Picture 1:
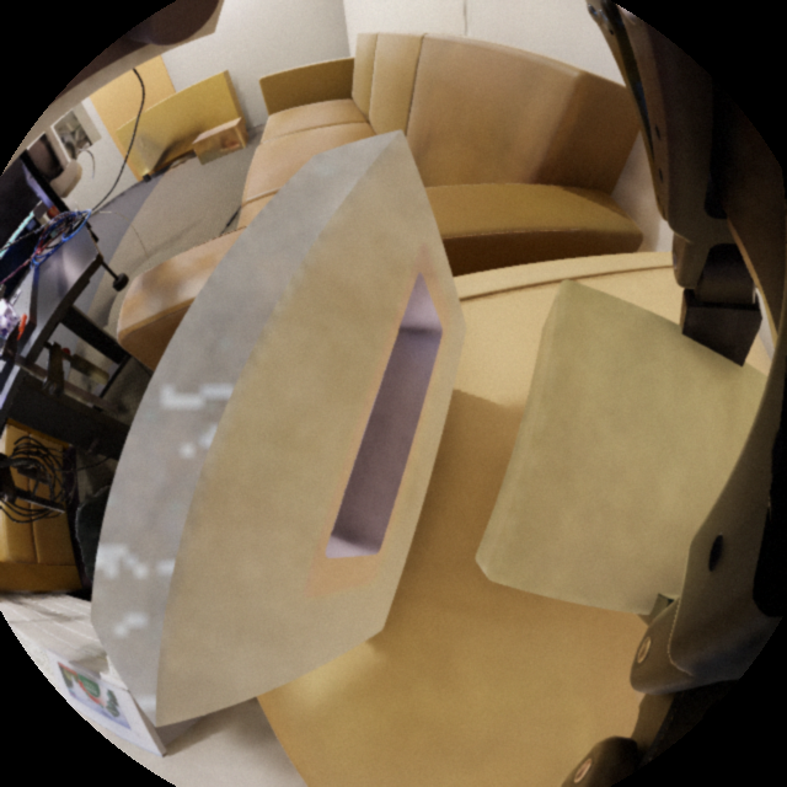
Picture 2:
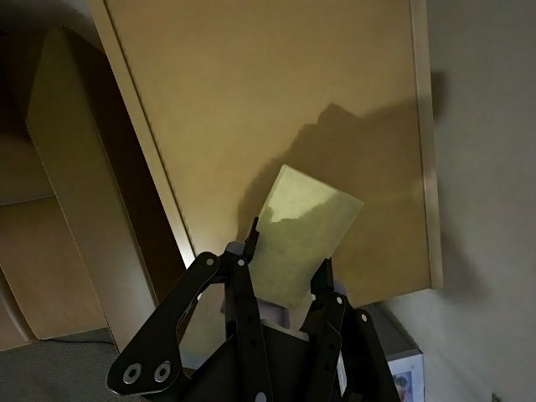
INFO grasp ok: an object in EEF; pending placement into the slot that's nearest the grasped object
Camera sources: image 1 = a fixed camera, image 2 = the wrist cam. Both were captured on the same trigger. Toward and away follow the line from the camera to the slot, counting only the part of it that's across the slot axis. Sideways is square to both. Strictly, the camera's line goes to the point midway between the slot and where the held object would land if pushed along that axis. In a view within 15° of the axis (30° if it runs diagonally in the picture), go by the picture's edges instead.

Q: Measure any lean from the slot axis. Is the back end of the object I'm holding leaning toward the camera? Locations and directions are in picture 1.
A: No.
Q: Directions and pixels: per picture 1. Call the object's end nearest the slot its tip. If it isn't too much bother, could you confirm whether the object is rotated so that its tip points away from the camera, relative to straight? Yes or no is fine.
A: No
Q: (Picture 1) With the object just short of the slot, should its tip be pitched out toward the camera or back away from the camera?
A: Back away from the camera
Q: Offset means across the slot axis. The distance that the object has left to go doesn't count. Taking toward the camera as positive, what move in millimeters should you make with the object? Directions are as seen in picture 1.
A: -1.3 mm
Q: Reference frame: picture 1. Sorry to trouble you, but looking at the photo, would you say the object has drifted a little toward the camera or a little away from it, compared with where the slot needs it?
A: toward
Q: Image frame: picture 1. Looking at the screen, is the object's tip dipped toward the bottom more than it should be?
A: No
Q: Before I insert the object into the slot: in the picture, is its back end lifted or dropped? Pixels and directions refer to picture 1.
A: Dropped
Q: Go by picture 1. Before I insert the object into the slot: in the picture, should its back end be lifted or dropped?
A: Lifted
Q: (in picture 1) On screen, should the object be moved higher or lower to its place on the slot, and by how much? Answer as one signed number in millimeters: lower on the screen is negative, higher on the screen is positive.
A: -3.9 mm
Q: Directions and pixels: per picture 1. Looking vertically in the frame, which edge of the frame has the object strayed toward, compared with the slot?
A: The top edge
